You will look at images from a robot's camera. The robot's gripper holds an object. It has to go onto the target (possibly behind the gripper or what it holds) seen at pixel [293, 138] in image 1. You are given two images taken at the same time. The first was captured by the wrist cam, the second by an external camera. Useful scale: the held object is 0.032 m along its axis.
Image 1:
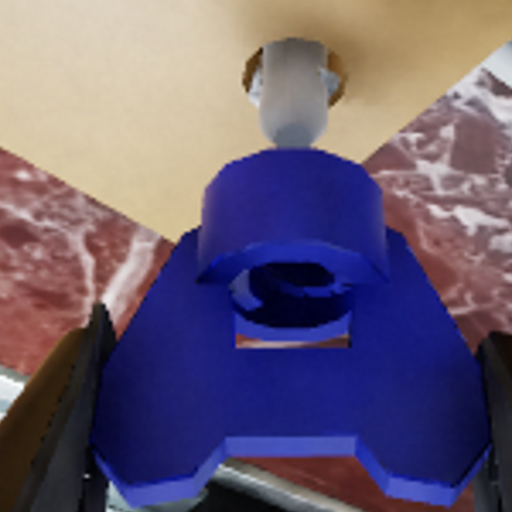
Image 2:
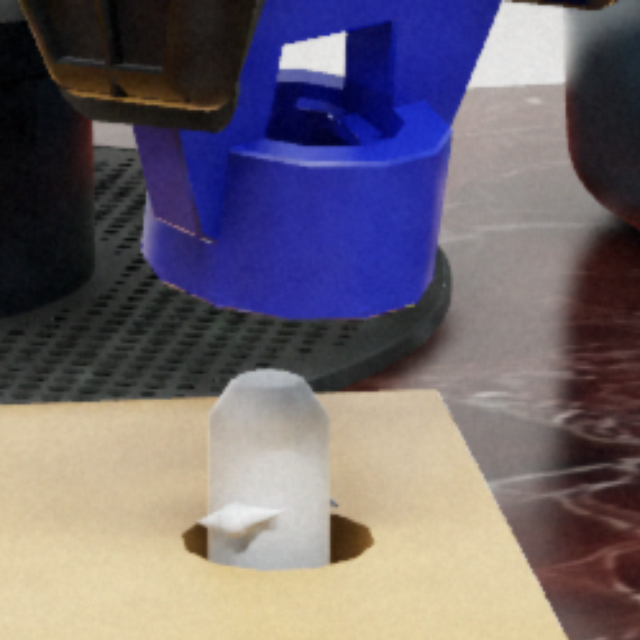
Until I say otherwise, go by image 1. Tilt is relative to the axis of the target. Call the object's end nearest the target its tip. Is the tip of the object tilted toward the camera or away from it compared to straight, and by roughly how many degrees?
Toward the camera, 9°
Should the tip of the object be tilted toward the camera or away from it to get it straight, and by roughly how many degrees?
Away from the camera, 9°
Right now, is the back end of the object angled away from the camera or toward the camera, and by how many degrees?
Away from the camera, 9 degrees
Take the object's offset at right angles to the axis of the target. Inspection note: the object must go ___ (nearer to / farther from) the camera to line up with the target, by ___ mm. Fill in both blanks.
Nearer to, 1.8 mm
